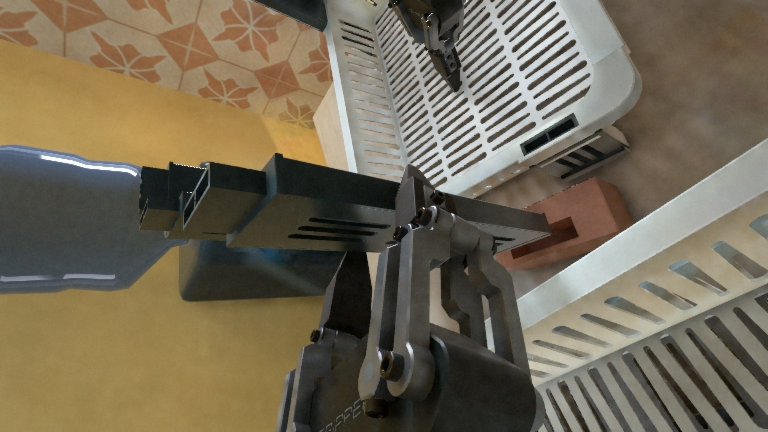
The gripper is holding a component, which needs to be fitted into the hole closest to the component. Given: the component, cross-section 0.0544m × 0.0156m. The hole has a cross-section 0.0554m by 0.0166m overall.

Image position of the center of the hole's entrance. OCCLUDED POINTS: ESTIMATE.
(540, 239)

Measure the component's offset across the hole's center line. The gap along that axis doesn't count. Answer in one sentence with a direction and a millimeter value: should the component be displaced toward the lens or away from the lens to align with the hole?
It should be displaced 3 mm toward the lens.

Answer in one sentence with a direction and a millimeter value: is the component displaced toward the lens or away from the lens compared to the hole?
It is displaced 3 mm away from the lens.

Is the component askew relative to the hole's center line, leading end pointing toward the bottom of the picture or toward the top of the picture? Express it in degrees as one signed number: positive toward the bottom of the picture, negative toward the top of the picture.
0

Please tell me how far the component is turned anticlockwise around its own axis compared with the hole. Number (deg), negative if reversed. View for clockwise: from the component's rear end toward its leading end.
0

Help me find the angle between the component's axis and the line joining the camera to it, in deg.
28

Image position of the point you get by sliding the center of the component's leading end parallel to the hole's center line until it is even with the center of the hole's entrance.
(536, 239)

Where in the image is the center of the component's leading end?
(526, 238)

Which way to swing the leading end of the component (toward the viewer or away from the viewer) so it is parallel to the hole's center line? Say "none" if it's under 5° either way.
none

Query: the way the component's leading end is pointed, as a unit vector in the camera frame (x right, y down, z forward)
[0.77, 0.10, 0.63]

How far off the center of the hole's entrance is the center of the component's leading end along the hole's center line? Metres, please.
0.017 m

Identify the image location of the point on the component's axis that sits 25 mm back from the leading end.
(508, 236)
